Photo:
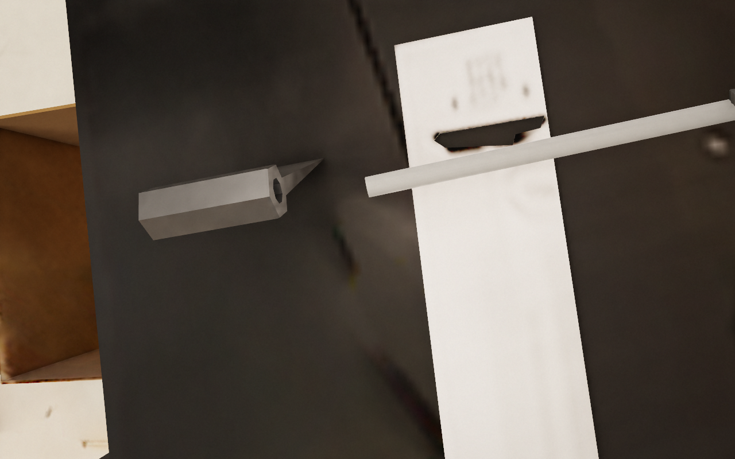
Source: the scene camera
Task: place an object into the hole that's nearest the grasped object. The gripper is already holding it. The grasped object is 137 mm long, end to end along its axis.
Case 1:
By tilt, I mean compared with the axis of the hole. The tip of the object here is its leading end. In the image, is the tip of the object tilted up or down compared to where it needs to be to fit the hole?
down
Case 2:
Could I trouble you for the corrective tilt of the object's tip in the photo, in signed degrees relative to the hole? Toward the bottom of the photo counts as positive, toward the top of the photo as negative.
-2°
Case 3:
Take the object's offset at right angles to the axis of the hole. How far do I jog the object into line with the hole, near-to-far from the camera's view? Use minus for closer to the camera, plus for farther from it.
+9 mm
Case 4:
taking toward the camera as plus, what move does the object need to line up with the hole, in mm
-9 mm
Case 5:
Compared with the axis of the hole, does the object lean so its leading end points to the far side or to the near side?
near side
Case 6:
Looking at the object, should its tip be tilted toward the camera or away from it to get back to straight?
away
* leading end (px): [367, 187]
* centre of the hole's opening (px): [277, 190]
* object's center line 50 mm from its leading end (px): [599, 137]
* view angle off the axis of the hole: 72°
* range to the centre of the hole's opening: 13.0 cm
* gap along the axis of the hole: 23 mm
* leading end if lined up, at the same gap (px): [370, 173]
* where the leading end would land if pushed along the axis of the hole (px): [267, 205]
